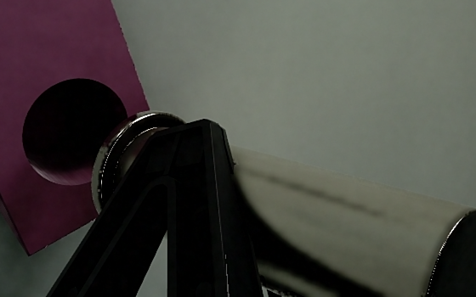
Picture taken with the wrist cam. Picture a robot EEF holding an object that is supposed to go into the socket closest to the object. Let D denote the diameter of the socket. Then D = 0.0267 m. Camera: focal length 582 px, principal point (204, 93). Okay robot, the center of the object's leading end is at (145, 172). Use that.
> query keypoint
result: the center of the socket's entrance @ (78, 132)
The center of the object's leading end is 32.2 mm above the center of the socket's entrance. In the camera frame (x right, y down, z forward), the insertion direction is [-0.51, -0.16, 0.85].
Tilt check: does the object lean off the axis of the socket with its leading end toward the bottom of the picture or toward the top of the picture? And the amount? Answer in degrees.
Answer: down, 1 deg

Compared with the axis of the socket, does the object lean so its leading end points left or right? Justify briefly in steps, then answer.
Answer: Leading end at (145, 172)
50 mm back along its center line: (360, 252)
If it were straight, that would be at (311, 281)
The difference has a component of 56.2 px right
At about 5.95 px/mm, that's 56.2 / 5.95 = 9.4 mm
Its rear end leans asin(9.4 / 50) = 11° that way, so its leading end points left
Final answer: left

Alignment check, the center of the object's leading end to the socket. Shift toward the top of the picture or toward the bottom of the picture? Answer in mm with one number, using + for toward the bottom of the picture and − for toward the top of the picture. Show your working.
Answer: Leading end at (145, 172), socket at (78, 132)
Gap along the axis ≈ 32.2 mm
Pushed straight in, it lands at (90, 136)
Its miss has a component of 6.0 px toward the bottom of the picture
Scale that way ≈ 3.94 px/mm
Offset = 6.0 / 3.94 = 1.5 mm
Final answer: -1.5

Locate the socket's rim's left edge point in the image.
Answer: (22, 139)

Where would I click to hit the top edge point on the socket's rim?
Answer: (75, 78)

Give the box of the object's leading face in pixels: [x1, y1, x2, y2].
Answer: [89, 110, 194, 235]

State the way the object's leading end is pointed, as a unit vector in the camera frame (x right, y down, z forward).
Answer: [-0.66, -0.12, 0.74]
